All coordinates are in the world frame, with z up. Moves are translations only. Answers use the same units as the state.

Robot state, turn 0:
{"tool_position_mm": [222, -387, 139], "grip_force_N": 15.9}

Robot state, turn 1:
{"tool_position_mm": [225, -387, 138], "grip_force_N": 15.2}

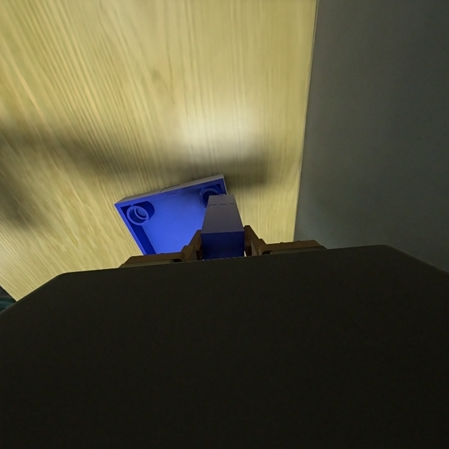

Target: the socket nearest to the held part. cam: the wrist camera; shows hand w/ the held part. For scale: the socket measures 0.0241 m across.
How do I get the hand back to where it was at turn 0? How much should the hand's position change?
[-3, 0, 1]
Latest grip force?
15.2 N
